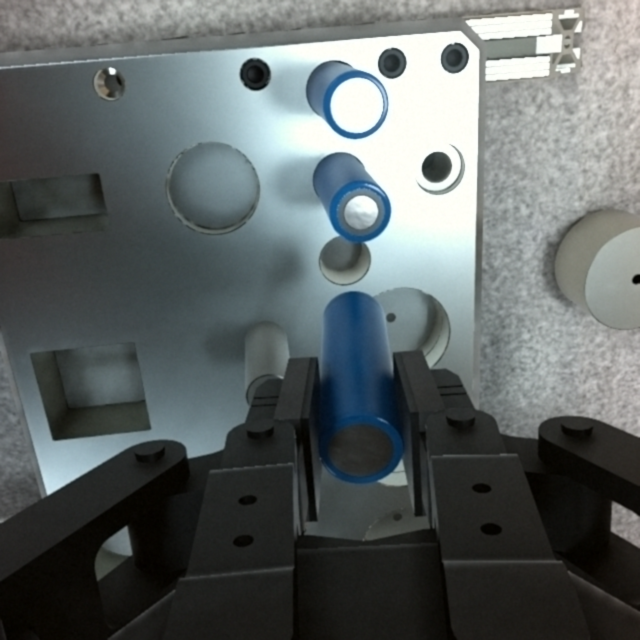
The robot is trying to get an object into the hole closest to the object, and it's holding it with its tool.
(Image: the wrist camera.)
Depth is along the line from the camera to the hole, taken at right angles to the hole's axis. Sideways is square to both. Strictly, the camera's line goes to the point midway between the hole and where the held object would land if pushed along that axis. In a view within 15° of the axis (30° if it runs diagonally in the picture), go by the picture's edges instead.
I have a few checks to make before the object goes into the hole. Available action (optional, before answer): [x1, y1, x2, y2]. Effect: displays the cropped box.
[270, 200, 530, 460]
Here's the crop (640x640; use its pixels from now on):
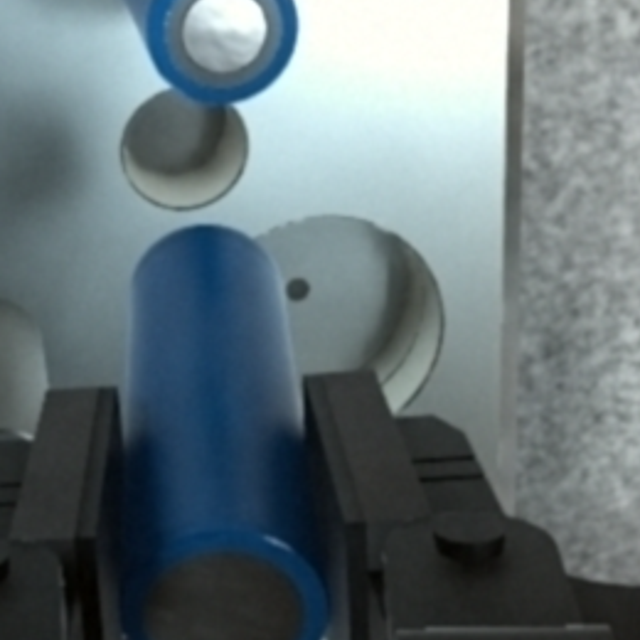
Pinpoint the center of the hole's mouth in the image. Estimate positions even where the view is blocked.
[184, 149]
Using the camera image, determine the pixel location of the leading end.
[205, 290]
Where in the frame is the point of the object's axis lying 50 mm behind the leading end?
[218, 527]
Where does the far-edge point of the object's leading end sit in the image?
[232, 353]
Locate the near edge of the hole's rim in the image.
[161, 93]
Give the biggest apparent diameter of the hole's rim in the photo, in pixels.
125 px
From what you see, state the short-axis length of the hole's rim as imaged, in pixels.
117 px
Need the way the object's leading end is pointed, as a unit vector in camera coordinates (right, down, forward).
[0.02, -0.44, 0.90]
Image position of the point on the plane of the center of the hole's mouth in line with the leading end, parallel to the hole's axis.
[150, 151]
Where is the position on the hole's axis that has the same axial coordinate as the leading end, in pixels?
[248, 287]
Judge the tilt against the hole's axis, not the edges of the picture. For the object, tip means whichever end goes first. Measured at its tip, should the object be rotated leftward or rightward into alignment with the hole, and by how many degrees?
Leftward, 8.0°
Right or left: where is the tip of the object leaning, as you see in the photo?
right
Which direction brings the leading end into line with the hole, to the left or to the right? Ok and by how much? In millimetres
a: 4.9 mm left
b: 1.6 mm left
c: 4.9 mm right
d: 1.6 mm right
c
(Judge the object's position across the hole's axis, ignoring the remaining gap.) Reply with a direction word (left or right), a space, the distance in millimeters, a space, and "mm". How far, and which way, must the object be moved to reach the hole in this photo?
right 4.9 mm
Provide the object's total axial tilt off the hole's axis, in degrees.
8.0 degrees
